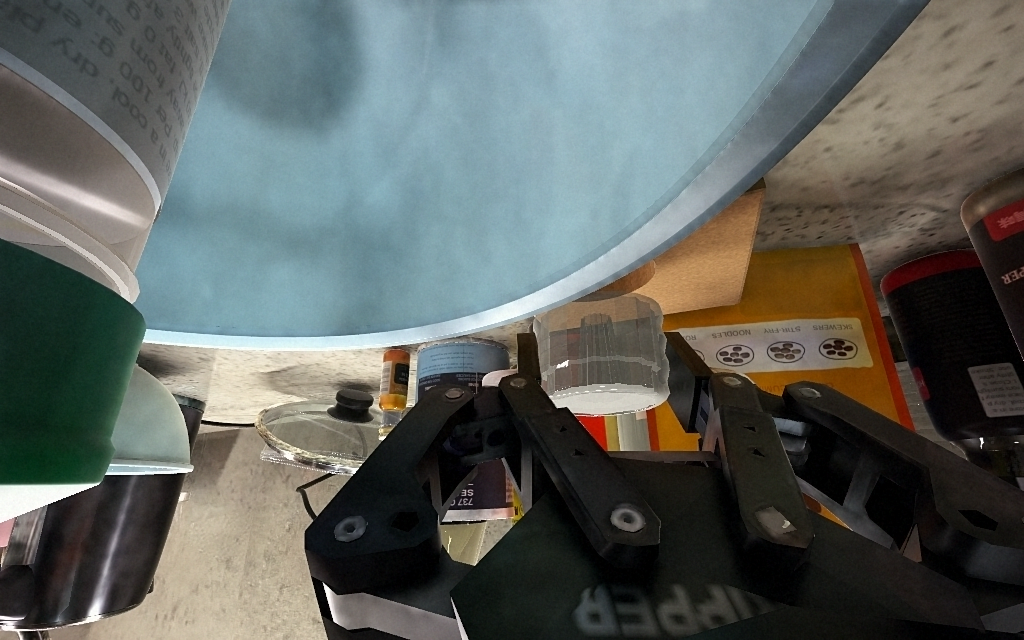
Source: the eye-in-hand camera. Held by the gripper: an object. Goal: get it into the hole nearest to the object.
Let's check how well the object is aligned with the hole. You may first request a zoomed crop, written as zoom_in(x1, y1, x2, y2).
zoom_in(500, 240, 740, 480)
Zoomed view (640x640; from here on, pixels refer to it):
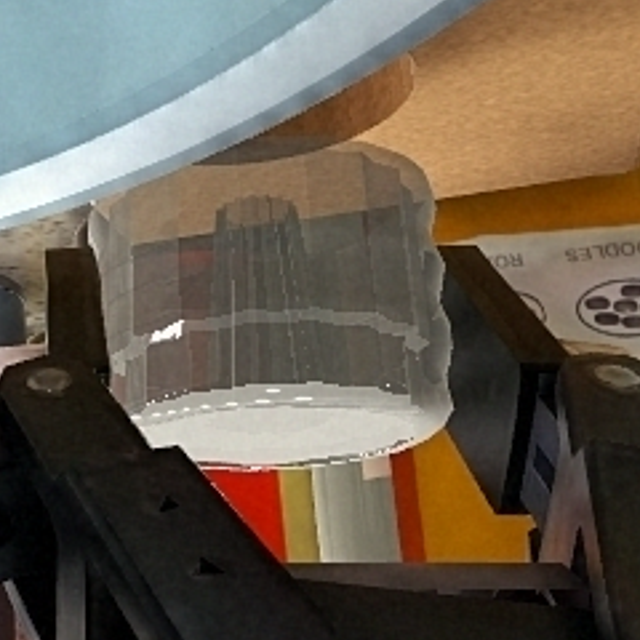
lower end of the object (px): (256, 209)
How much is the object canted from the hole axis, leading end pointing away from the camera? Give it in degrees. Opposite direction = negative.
2.2
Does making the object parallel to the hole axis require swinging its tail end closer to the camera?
no
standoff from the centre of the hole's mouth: 19.5 mm
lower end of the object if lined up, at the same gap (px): (256, 215)
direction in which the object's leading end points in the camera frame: [0.00, -0.92, 0.40]
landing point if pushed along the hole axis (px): (244, 92)
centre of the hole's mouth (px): (245, 100)
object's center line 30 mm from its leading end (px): (272, 406)
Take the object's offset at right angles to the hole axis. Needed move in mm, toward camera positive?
-2.7 mm
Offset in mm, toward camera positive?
2.7 mm
